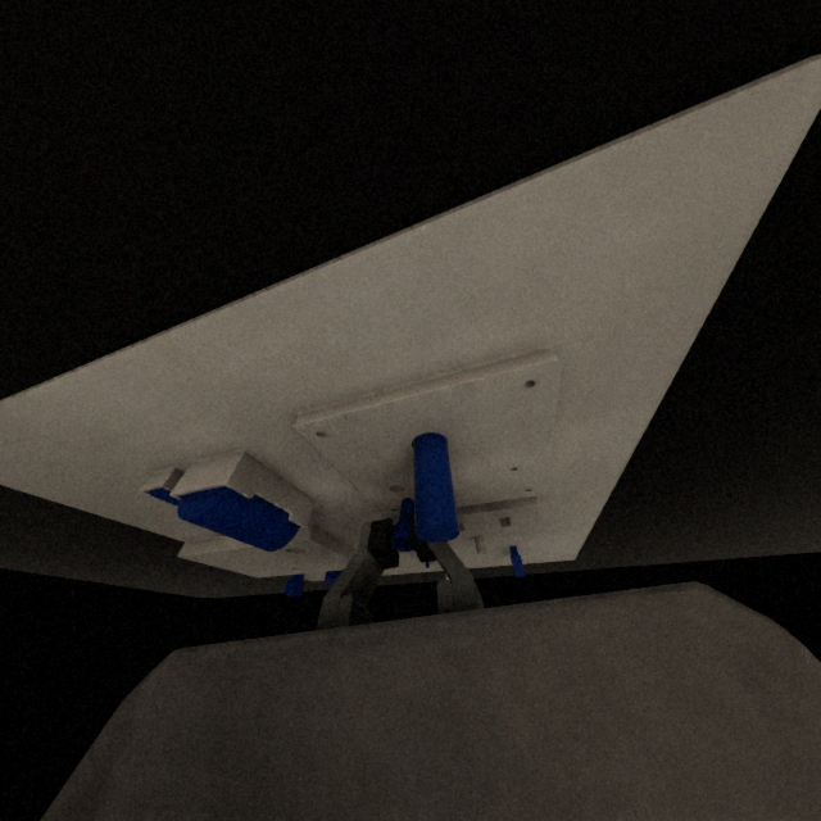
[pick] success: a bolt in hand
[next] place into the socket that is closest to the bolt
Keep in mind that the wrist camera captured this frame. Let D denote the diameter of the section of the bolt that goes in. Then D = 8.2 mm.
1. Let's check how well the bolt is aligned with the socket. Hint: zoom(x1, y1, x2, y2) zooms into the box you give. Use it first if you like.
zoom(350, 440, 480, 570)
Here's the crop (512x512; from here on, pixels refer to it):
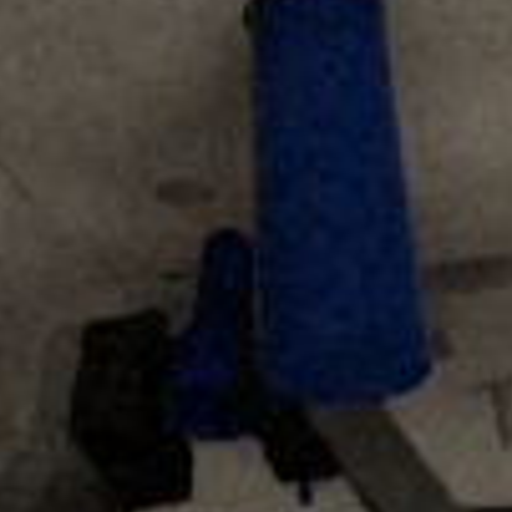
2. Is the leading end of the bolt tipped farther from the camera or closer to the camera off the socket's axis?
farther
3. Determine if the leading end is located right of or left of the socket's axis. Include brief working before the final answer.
Leading end at (230, 249), socket at (182, 194)
Gap along the axis ≈ 7.9 mm
Pushed straight in, it lands at (230, 200)
Its miss has a component of 47.7 px right
Scale that way ≈ 6.39 px/mm
Offset = 47.7 / 6.39 = 7.5 mm
So: right
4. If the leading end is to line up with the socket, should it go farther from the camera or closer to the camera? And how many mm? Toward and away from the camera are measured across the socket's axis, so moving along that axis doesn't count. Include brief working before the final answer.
Leading end at (230, 249), socket at (182, 194)
Gap along the axis ≈ 7.9 mm
Pushed straight in, it lands at (230, 200)
Its miss has a component of 5.8 px farther from the camera
Scale that way ≈ 2.98 px/mm
Offset = 5.8 / 2.98 = 1.9 mm
So: 1.9 mm closer
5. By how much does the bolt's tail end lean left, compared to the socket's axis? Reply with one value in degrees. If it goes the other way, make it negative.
5
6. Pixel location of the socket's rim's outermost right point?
(211, 194)
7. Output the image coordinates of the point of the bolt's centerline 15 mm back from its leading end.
(221, 326)
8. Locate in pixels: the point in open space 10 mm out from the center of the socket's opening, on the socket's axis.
(180, 257)
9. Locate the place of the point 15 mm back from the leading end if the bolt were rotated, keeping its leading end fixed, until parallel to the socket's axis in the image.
(230, 354)
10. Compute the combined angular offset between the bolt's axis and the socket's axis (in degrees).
26
